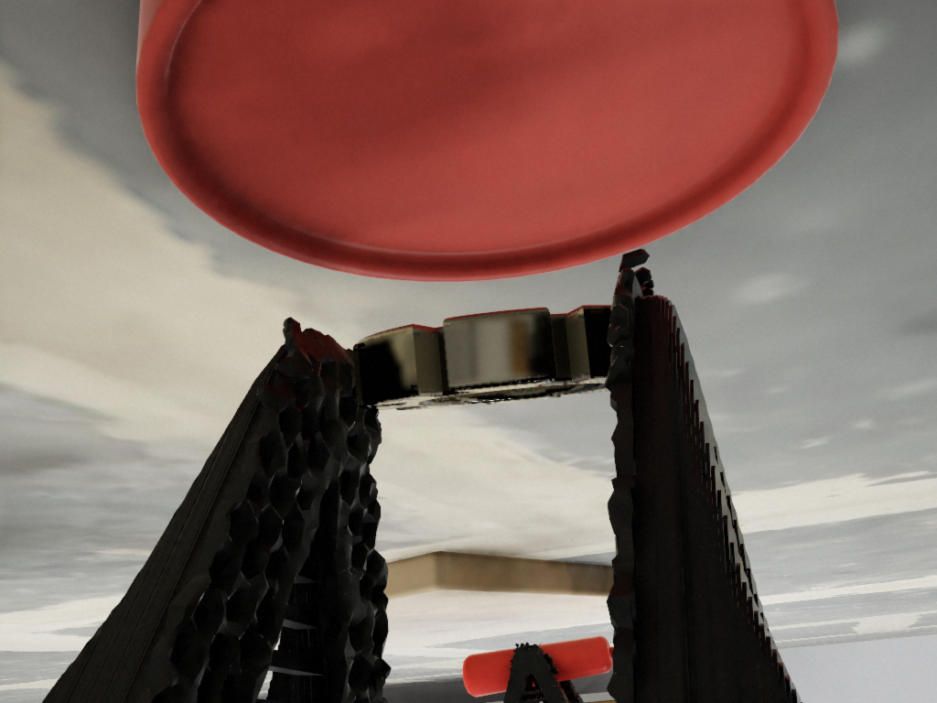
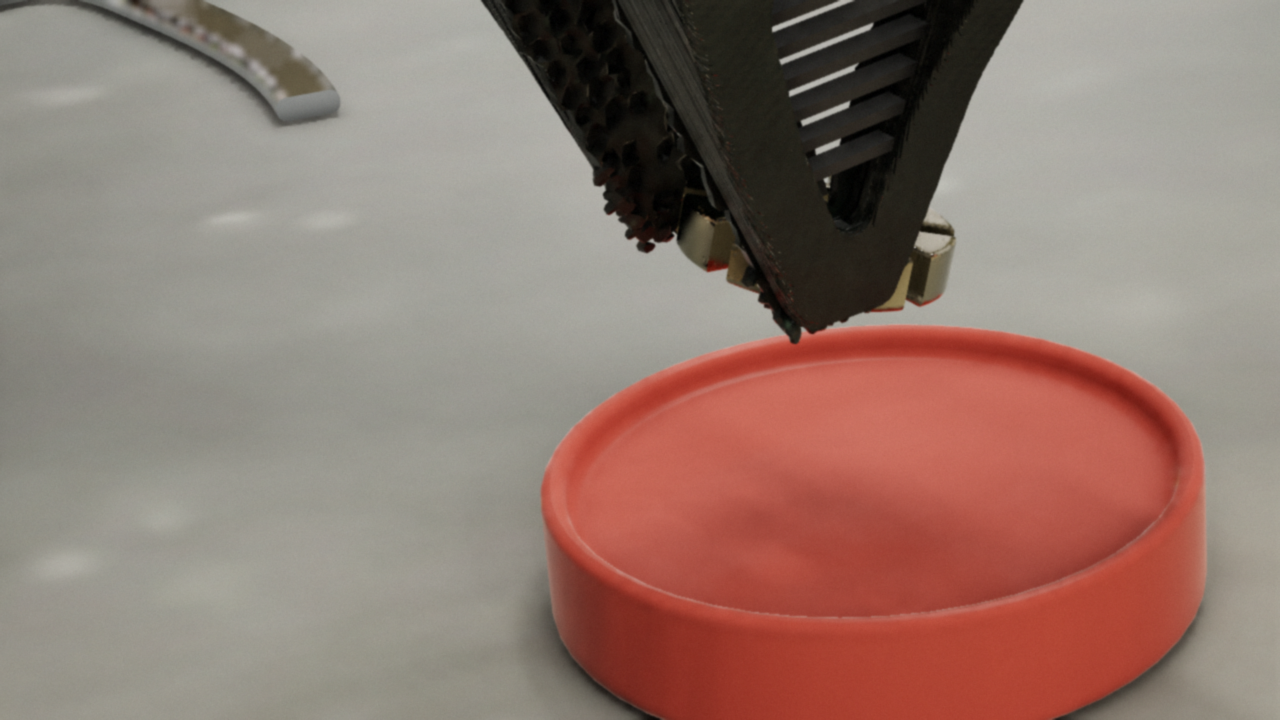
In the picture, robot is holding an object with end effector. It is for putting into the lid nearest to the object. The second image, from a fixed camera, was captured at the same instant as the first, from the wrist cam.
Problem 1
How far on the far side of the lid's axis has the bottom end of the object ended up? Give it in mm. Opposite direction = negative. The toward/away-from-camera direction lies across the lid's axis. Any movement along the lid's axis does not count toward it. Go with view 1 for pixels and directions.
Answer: -6.5
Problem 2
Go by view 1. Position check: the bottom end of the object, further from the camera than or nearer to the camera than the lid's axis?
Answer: Nearer
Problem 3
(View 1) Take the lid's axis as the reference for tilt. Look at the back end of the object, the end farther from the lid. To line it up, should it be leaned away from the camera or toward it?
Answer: Toward it
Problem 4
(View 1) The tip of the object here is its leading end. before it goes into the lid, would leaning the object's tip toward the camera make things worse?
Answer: yes
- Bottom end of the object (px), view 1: (508, 332)
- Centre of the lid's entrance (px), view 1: (489, 139)
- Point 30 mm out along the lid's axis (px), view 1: (510, 341)
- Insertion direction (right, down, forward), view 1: [-0.08, -0.93, 0.36]
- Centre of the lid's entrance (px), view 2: (868, 460)
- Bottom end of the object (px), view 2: (810, 262)
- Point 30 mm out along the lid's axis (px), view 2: (856, 262)
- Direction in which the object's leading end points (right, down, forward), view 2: [-0.16, 0.92, 0.35]
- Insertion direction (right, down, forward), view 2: [0.09, 0.90, 0.42]
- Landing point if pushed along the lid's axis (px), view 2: (825, 470)
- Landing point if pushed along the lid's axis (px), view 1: (485, 111)
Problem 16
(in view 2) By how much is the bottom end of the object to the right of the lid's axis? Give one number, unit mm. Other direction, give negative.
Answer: -6.1
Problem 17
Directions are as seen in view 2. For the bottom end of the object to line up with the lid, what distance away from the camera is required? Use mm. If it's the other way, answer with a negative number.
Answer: +2.2
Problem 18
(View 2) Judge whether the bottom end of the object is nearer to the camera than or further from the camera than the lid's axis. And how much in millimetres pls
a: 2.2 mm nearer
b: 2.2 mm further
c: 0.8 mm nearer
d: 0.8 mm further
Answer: a
